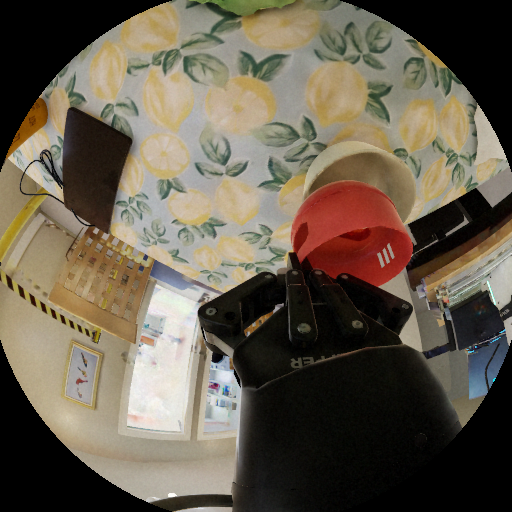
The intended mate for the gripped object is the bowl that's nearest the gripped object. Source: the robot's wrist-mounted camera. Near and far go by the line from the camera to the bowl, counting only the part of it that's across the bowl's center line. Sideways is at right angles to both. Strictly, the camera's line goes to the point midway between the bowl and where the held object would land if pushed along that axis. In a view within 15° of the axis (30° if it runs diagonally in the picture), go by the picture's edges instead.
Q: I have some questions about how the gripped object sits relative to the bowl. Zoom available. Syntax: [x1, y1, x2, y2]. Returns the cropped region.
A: [200, 80, 450, 330]
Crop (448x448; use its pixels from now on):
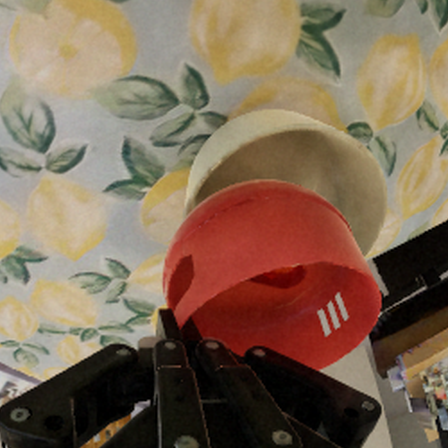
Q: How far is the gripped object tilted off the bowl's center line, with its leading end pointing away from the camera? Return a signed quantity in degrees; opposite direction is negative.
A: -1
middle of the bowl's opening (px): (292, 231)
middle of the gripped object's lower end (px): (252, 249)
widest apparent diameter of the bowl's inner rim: 207 px
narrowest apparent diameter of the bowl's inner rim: 159 px
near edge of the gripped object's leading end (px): (219, 188)
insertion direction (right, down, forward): [0.06, -0.81, 0.59]
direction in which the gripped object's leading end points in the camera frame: [0.06, -0.81, 0.58]
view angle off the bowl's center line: 46°
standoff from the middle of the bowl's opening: 2 mm
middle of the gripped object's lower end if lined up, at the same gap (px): (293, 233)
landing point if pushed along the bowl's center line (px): (252, 247)
